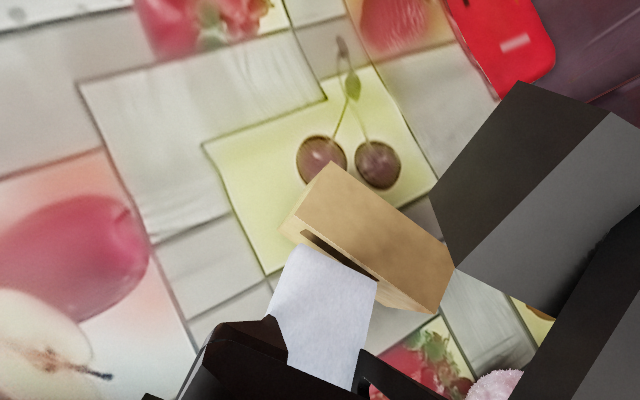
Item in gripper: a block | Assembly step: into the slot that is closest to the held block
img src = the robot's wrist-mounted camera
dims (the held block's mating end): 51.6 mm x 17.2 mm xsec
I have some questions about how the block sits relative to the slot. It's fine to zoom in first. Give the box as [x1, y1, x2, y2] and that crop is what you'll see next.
[220, 140, 470, 390]
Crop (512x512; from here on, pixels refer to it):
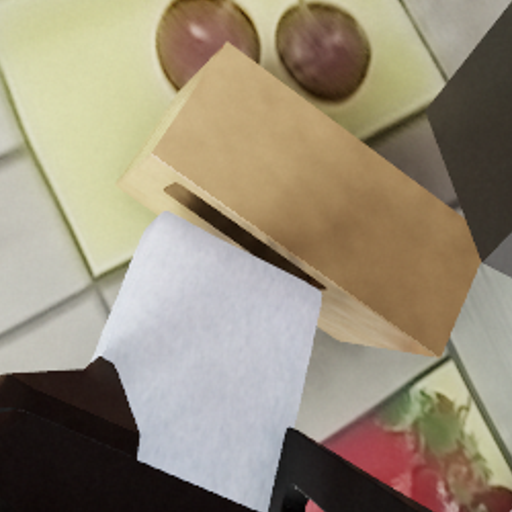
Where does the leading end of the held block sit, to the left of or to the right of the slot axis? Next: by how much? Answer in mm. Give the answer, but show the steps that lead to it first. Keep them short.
Leading end at [234, 257], slot at [243, 238]
Gap along the axis ≈ 6.0 mm
Pushed straight in, it lands at [245, 239]
Its miss has a component of 1.8 px right
Scale that way ≈ 3.56 px/mm
Offset = 1.8 / 3.56 = 0.5 mm
=> 0.5 mm right
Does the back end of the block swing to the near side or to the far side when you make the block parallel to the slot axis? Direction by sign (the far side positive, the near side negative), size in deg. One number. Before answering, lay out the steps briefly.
If it were straight, the block would be seen about 78° from end-on
It's seen about 64° from end-on
Its back end leans 78 - 64 = 14° to the near side, so its leading end points to the far side
=> 14
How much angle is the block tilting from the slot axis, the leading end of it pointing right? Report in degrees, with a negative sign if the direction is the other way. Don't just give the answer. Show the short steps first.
Leading end at [234, 257]
50 mm back along its center line: [176, 444]
If it were straight, that would be at [136, 426]
The difference has a component of 42.4 px right
At about 4.18 px/mm, that's 42.4 / 4.18 = 10.1 mm
Its back end leans asin(10.1 / 50) = 12° that way, so its leading end points left
=> -12
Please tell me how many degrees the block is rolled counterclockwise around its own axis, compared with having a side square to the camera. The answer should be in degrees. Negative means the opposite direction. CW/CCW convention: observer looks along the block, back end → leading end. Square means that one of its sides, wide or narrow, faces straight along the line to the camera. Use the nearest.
-20
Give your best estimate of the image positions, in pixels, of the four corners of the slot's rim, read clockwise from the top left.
[160, 189], [176, 180], [331, 290], [302, 289]
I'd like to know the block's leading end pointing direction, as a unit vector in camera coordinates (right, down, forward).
[0.30, -0.75, 0.58]
